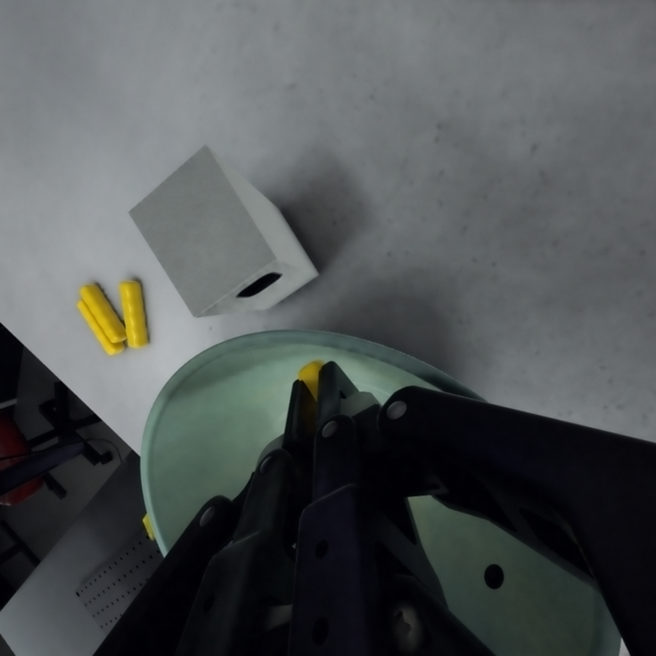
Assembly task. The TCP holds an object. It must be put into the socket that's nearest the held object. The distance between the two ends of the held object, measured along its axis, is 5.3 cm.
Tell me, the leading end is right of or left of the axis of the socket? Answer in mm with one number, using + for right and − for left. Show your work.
Leading end at [307, 364], socket at [260, 285]
Gap along the axis ≈ 37.9 mm
Pushed straight in, it lands at [259, 287]
Its miss has a component of 1.2 px left
Scale that way ≈ 2.44 px/mm
Offset = 1.2 / 2.44 = 0.5 mm
Answer: -0.5
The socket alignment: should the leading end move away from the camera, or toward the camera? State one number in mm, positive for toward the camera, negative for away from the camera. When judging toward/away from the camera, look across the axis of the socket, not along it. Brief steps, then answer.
Leading end at [307, 364], socket at [260, 285]
Gap along the axis ≈ 37.9 mm
Pushed straight in, it lands at [259, 287]
Its miss has a component of 1.4 px away from the camera
Scale that way ≈ 0.59 px/mm
Offset = 1.4 / 0.59 = 2.4 mm
Answer: 2.4
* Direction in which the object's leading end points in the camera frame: [-0.56, -0.82, 0.11]
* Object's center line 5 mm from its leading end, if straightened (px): [314, 374]
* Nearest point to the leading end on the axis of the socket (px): [309, 364]
